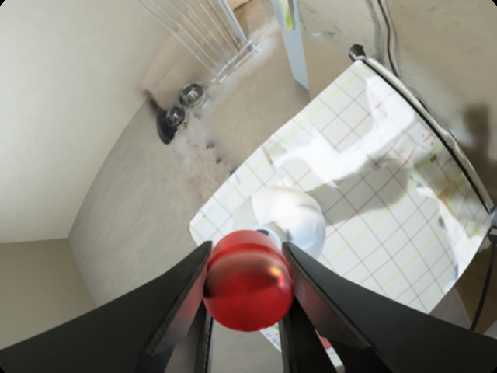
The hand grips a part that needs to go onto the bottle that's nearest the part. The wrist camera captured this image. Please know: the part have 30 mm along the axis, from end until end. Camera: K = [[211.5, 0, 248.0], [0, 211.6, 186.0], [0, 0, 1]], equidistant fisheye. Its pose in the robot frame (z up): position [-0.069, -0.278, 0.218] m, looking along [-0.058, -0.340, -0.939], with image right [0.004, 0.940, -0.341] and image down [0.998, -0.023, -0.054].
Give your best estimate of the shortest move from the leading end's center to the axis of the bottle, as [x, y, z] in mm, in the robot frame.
[0.3, -3.1, 0.0]
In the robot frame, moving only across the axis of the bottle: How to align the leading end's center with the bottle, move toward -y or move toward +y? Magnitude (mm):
-y, 3 mm
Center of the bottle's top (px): (261,246)
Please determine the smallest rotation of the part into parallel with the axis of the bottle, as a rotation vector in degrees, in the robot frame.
[22, -3, 0]
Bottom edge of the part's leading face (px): (246,293)
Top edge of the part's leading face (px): (246,228)
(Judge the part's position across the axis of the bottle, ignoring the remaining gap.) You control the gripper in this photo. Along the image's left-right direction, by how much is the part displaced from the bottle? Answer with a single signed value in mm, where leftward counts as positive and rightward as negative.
-3 mm
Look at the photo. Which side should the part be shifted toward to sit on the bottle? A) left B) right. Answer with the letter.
A
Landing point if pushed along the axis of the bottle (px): (266,246)
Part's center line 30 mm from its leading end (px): (249,300)
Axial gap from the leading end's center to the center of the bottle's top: 31 mm
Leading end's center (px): (246,262)
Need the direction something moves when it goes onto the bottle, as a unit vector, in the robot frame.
[0.00, 0.00, -1.00]
